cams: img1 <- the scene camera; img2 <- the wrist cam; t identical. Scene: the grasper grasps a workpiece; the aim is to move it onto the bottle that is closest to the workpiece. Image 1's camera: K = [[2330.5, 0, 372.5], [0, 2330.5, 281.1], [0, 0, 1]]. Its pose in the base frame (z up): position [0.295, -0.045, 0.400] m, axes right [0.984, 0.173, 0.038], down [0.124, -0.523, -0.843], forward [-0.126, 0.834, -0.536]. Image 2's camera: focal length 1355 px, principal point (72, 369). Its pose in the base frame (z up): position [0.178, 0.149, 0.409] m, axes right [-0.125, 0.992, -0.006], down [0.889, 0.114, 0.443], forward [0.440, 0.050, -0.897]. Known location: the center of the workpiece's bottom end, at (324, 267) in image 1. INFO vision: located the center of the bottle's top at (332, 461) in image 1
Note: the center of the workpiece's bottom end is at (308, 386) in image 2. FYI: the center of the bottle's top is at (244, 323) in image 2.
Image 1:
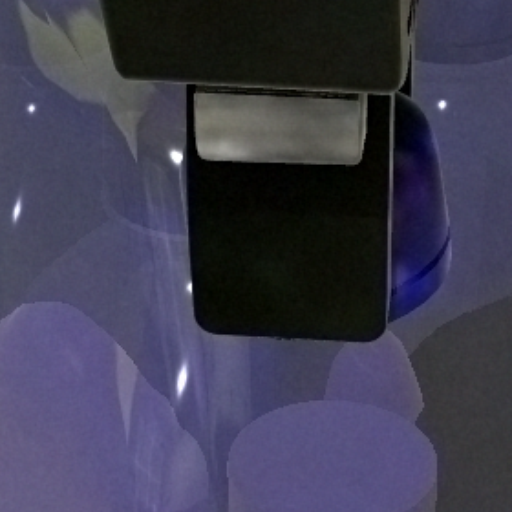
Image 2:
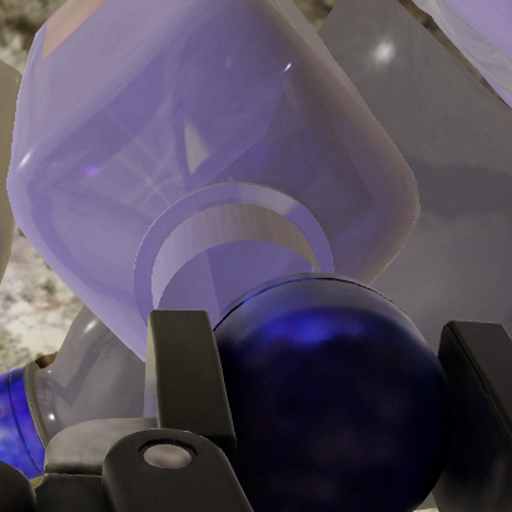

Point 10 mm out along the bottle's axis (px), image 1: (335, 394)
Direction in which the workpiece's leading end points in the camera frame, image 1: [0.11, 0.83, 0.54]
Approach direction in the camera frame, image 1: [-0.04, 0.84, 0.54]
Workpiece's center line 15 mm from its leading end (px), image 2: (326, 426)
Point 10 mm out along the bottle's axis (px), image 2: (251, 352)
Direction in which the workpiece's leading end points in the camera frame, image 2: [0.02, -0.31, 0.95]
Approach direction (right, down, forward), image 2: [0.01, -0.44, 0.90]
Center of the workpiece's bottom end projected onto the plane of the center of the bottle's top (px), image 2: (282, 310)
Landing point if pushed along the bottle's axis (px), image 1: (318, 433)
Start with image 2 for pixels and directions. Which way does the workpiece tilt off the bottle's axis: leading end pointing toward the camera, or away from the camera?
Away
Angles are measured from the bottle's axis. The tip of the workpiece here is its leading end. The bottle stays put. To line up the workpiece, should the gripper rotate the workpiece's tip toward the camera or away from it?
Rotate the tip 8° toward the camera.
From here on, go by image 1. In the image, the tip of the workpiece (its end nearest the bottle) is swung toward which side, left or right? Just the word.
right
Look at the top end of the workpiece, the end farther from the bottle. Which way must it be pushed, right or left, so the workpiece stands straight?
Right
